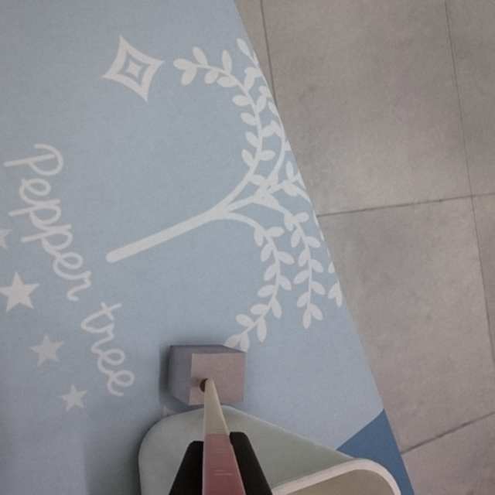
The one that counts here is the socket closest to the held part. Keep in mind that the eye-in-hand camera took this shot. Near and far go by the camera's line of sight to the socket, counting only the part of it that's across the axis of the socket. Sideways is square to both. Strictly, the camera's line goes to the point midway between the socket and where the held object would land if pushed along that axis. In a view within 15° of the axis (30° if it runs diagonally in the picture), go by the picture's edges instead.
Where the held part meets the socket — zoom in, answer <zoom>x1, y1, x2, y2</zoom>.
<zoom>170, 320, 270, 420</zoom>
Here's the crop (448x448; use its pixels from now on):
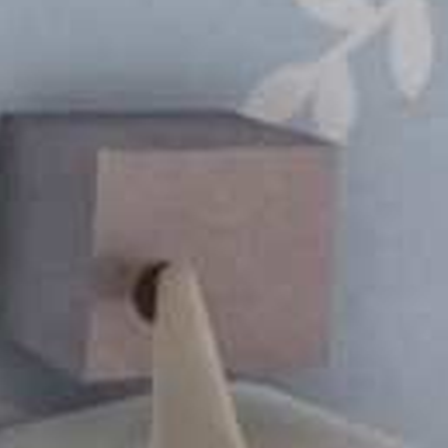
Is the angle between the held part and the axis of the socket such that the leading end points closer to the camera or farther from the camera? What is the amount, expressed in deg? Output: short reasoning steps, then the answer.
Leading end at (176, 282)
50 mm back along its center line: (181, 330)
If it were straight, that would be at (396, 387)
The difference has a component of 195.5 px closer to the camera
At about 9.76 px/mm, that's 195.5 / 9.76 = 20.0 mm
Its tail end leans asin(20.0 / 50) = 24° that way, so its leading end points farther from the camera
So: Farther, 24 degrees
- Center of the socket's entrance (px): (162, 292)
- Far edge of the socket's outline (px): (187, 304)
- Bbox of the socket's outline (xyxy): [133, 261, 190, 324]
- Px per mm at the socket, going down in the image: 9.3
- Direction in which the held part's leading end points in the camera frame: [-0.08, 0.17, 0.98]
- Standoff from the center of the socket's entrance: 3.8 mm
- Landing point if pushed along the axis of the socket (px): (162, 275)
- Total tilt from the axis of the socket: 24 degrees
